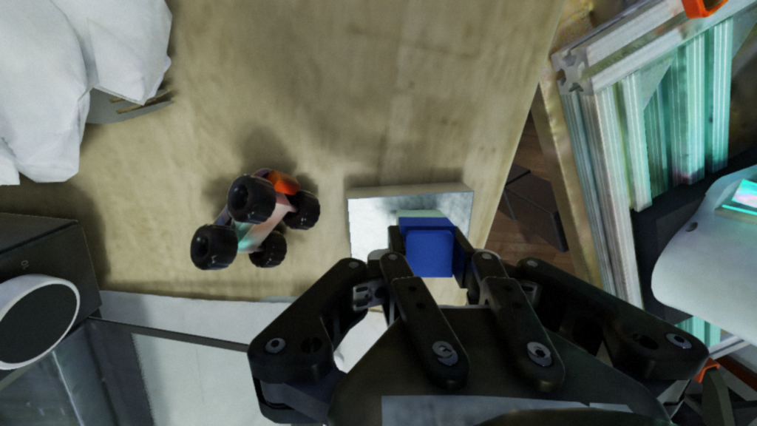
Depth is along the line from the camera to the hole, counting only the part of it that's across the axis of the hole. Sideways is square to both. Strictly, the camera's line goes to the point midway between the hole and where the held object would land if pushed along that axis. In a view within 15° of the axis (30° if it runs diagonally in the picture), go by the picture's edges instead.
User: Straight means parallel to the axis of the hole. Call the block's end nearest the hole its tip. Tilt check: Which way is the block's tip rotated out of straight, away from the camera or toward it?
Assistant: The tip is rotated 12° away from the camera.

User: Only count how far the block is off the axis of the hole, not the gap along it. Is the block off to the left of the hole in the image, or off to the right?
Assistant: It's off to the right.
